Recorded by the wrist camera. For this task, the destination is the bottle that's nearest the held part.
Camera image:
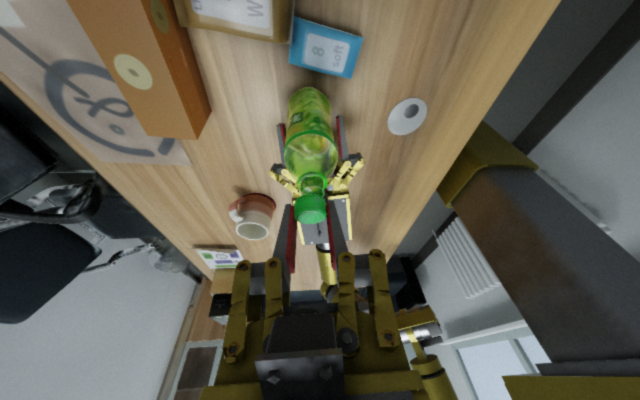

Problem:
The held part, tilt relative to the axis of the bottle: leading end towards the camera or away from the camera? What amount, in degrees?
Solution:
10° towards
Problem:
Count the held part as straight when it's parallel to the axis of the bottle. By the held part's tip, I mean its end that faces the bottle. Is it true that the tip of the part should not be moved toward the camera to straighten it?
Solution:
Yes
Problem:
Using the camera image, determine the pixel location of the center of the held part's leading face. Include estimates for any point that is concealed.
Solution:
[310, 201]
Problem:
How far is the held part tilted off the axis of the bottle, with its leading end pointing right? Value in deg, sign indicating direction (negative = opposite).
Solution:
0
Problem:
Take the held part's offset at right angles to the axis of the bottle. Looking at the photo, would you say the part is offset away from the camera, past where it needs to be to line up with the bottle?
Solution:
No
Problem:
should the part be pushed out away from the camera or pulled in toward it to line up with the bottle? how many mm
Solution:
pushed out away from the camera, 3.2 mm
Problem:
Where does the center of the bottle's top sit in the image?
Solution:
[312, 193]
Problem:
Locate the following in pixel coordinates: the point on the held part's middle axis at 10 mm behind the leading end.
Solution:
[310, 211]
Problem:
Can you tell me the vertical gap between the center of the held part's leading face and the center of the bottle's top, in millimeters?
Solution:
13.4
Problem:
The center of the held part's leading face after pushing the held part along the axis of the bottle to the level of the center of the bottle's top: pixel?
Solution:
[309, 191]
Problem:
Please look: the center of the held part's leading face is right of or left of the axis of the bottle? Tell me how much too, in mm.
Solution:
2.9 mm left
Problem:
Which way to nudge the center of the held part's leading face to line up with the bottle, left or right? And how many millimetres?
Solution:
2.9 mm right
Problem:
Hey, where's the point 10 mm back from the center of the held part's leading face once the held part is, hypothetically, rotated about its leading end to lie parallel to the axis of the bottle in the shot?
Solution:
[310, 210]
